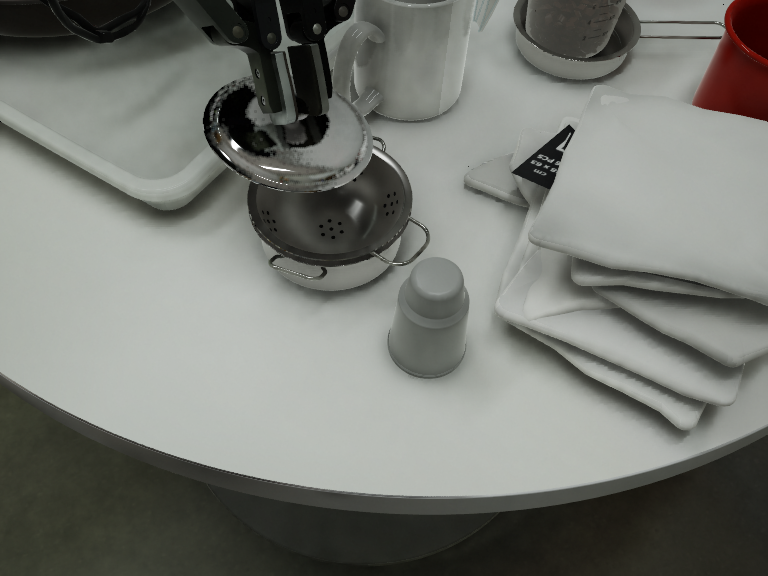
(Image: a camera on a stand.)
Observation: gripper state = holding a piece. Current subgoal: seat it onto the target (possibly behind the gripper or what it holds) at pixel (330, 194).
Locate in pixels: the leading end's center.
[289, 130]
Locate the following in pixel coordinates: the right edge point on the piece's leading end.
[372, 140]
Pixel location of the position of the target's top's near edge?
[335, 260]
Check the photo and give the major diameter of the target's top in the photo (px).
165 px
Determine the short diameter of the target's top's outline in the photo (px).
124 px
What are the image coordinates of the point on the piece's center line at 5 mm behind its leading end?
[291, 124]
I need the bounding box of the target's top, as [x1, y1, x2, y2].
[247, 135, 412, 260]
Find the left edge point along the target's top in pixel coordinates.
[246, 198]
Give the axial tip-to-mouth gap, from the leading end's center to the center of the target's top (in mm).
41.8 mm
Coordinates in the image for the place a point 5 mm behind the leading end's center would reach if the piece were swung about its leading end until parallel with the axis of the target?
[289, 124]
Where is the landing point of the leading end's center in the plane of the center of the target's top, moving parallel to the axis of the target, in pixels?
[294, 180]
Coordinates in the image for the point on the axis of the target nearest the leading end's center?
[328, 144]
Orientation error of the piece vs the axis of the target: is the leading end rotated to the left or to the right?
Left
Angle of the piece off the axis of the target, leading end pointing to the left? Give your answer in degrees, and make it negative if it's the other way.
12
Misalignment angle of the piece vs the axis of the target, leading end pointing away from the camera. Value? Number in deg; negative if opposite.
-2
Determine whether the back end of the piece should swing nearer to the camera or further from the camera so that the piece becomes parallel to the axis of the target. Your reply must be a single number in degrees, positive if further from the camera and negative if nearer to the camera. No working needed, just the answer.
-2
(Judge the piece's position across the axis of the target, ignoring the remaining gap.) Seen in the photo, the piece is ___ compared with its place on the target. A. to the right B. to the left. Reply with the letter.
B
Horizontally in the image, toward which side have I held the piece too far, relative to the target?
The left.
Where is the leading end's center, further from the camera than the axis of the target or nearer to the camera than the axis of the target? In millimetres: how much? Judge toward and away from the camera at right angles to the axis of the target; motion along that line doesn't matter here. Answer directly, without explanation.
Further, 12.5 mm
